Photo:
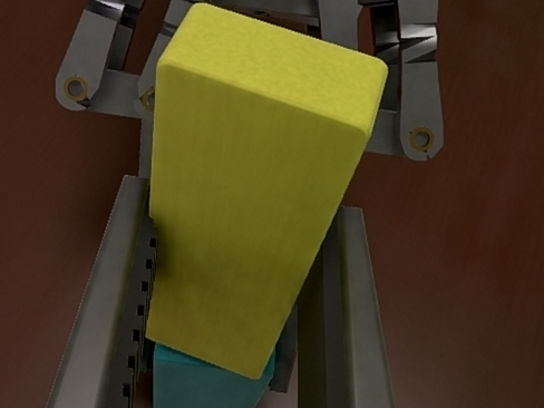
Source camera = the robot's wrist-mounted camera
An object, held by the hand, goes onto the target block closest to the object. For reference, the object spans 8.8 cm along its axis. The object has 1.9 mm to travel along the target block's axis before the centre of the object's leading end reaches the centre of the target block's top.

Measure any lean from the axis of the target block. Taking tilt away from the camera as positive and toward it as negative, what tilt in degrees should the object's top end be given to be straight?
-5.9°

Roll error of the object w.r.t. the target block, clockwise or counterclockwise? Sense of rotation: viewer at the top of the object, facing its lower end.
Clockwise

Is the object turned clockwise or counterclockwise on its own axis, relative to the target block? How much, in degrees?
Clockwise, 13.6°

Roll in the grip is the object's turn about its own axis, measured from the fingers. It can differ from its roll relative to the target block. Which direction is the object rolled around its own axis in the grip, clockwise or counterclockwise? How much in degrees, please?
Clockwise, 14.2°

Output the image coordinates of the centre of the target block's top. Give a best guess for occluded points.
(216, 337)

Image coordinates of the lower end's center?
(209, 334)

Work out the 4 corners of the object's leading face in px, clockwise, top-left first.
(164, 289), (274, 331), (258, 382), (142, 337)

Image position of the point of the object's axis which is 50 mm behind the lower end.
(237, 219)

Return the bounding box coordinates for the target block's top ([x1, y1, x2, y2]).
[153, 300, 277, 375]

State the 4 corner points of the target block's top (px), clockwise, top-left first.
(163, 300), (277, 315), (273, 375), (153, 359)

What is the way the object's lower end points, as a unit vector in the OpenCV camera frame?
[-0.11, 0.60, 0.79]

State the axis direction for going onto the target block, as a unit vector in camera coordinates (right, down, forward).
[-0.08, 0.53, 0.85]

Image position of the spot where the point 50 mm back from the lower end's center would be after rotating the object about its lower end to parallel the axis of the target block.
(229, 243)

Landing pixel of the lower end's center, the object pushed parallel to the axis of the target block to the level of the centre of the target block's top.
(208, 336)

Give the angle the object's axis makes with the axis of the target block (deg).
5.9°
